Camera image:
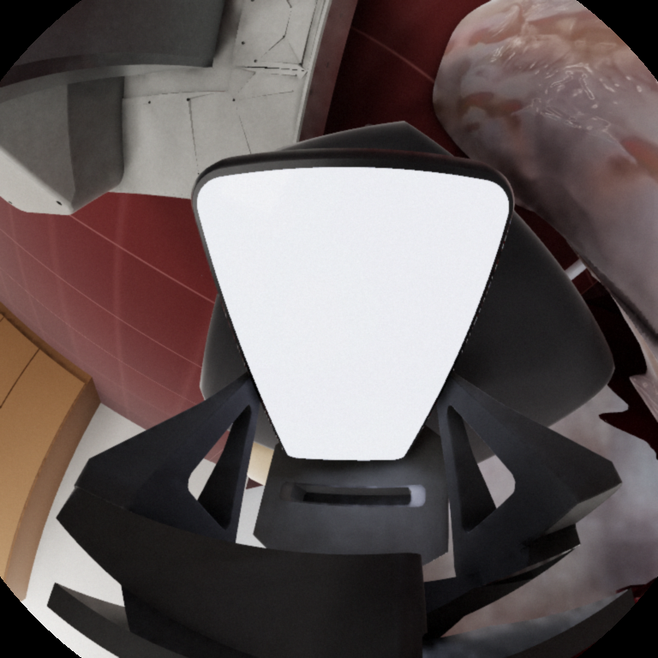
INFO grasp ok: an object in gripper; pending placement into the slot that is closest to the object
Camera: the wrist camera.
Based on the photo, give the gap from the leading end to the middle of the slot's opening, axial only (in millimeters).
10 mm

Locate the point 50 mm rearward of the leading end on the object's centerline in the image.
(347, 420)

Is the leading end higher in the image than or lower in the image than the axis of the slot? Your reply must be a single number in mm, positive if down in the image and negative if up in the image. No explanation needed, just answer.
-25

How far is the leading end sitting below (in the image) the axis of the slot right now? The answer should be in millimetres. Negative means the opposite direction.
-25

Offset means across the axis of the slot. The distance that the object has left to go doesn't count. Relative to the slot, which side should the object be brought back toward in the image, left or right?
Left

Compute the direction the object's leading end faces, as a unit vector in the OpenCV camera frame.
[0.03, 0.71, 0.71]

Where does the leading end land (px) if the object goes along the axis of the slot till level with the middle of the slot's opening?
(349, 460)

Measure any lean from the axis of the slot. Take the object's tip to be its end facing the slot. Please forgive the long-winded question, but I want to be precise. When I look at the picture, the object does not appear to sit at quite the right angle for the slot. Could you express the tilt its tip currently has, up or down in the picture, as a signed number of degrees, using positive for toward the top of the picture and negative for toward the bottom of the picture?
+3.8°

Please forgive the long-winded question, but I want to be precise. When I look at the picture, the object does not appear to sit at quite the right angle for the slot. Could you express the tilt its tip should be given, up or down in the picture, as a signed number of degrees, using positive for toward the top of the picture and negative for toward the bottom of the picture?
-3.8°

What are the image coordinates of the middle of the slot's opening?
(347, 496)

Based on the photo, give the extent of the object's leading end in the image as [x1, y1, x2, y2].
[292, 447, 397, 460]

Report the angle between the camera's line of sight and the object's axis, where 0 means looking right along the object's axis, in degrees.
19.4 degrees

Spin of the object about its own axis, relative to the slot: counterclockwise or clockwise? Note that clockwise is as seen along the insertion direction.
counterclockwise

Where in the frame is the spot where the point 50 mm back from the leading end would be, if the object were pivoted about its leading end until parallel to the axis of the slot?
(316, 417)

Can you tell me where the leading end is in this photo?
(345, 455)
